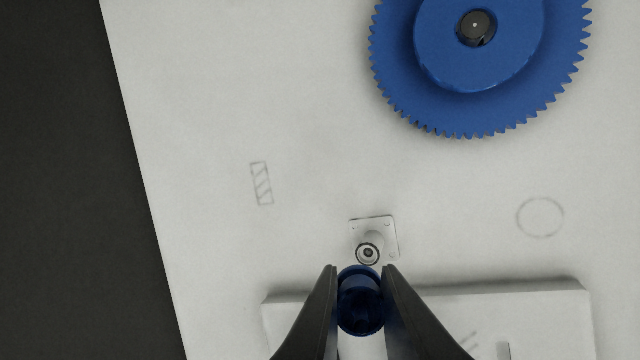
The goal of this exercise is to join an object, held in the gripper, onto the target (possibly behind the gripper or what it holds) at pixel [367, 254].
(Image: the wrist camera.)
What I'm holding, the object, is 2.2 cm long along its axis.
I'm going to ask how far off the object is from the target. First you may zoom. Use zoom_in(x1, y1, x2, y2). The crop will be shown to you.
zoom_in(300, 200, 460, 360)
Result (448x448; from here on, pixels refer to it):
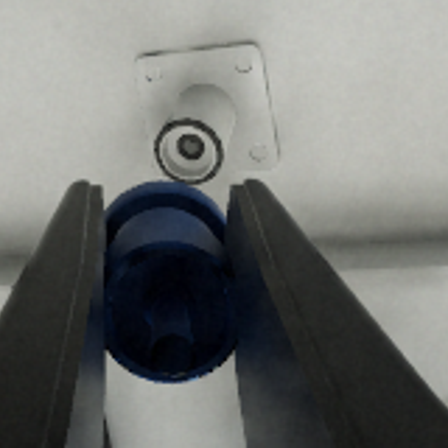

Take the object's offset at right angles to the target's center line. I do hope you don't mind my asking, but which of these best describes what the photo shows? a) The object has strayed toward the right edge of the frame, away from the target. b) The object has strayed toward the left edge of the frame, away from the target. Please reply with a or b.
a

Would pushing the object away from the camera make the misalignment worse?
Yes

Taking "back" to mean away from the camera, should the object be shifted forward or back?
forward

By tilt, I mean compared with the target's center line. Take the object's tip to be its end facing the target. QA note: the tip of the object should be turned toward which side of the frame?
Right

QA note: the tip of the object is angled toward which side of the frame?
Left

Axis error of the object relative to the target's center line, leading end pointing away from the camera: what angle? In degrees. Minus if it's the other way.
7

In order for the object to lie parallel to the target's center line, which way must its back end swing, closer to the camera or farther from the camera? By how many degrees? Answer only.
7 degrees farther

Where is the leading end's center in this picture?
[163, 245]

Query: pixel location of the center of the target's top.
[188, 153]

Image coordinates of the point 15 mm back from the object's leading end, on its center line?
[170, 315]

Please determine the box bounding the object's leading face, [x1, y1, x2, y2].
[94, 178, 233, 311]

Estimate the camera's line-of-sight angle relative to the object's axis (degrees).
23

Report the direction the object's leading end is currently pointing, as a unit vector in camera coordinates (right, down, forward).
[0.07, -0.11, 0.99]

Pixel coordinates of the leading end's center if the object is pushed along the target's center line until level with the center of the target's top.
[190, 175]

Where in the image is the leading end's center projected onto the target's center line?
[160, 219]

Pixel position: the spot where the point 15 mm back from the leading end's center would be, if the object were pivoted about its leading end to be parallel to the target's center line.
[133, 321]

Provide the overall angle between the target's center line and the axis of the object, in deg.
13
